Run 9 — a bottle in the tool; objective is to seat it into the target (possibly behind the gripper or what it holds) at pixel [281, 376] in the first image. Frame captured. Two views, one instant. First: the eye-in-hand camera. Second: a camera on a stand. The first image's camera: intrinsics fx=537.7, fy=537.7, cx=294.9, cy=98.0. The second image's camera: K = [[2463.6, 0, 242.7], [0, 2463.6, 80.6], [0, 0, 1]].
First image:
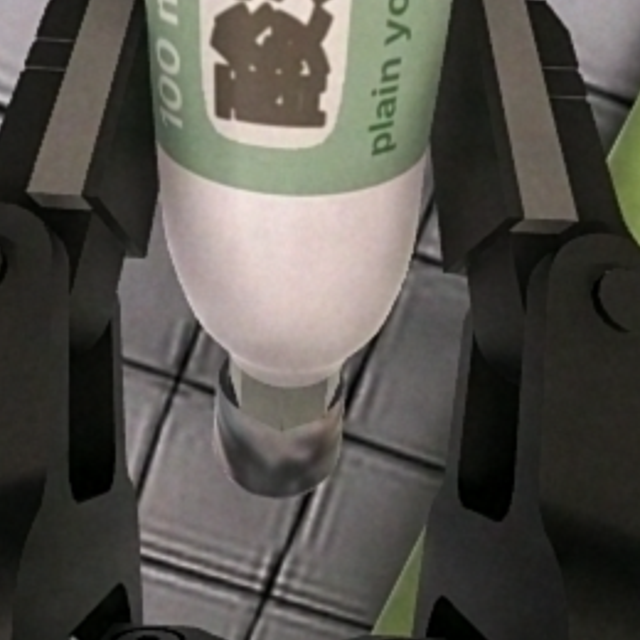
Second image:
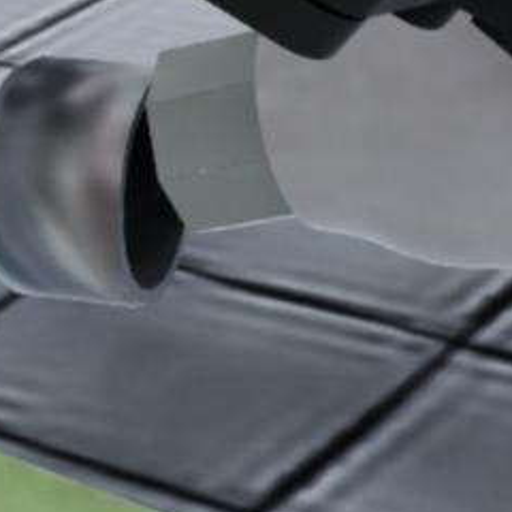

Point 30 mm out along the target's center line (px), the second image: (440, 215)
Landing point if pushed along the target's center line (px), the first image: (283, 397)
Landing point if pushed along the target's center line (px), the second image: (153, 138)
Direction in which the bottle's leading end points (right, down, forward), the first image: [-0.04, 0.91, 0.42]
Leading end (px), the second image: (188, 142)
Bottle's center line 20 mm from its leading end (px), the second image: (370, 105)
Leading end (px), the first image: (284, 378)
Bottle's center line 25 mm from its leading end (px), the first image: (289, 274)
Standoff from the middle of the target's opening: 3.8 mm
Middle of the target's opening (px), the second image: (157, 187)

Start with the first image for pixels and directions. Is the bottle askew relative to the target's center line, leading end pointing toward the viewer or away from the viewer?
Away

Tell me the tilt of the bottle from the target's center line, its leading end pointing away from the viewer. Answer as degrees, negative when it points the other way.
17

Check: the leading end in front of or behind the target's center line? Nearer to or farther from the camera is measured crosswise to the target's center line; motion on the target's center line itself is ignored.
In front
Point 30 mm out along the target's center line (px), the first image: (290, 230)
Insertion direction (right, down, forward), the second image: [-0.96, -0.08, 0.27]

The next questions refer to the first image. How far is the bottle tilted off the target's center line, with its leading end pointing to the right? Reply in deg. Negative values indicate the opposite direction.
1
